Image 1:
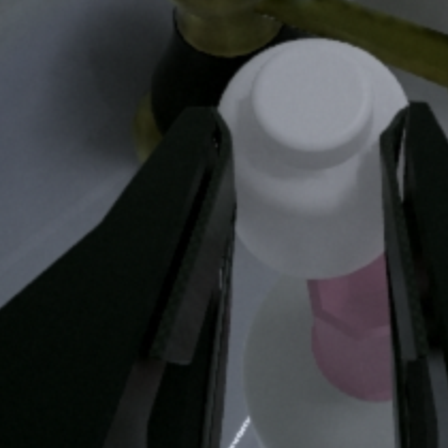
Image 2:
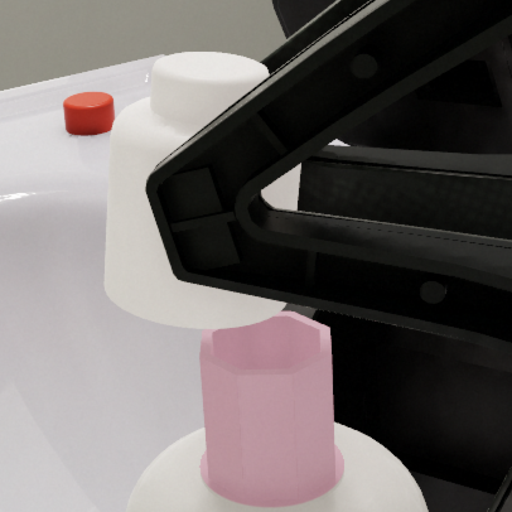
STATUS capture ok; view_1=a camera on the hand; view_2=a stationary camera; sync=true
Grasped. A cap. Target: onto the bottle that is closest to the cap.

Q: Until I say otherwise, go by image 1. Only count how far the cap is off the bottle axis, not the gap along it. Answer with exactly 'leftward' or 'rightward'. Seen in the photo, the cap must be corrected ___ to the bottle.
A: rightward
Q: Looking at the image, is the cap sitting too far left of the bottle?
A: Yes
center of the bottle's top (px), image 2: [266, 341]
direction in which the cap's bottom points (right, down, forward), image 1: [-0.04, 0.41, 0.91]
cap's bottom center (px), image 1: [318, 194]
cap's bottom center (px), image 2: [196, 288]
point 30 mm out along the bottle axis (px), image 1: [354, 167]
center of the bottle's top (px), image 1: [370, 279]
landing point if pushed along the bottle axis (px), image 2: [201, 361]
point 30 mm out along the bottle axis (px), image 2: [255, 131]
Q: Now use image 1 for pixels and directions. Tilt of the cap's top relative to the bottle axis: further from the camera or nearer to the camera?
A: nearer
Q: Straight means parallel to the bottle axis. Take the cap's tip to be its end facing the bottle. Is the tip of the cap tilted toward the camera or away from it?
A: away
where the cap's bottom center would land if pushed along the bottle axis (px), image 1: [325, 231]
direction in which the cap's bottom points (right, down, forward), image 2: [-0.04, 0.93, 0.35]
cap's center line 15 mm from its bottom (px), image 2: [203, 177]
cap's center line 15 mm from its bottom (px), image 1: [315, 146]
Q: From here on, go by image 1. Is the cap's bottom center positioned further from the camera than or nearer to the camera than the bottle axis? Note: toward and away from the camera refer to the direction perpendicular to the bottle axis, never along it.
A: further
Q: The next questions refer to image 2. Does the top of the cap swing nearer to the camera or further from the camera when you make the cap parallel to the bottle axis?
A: nearer
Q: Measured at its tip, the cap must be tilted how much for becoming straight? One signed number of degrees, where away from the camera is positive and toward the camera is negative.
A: +3°
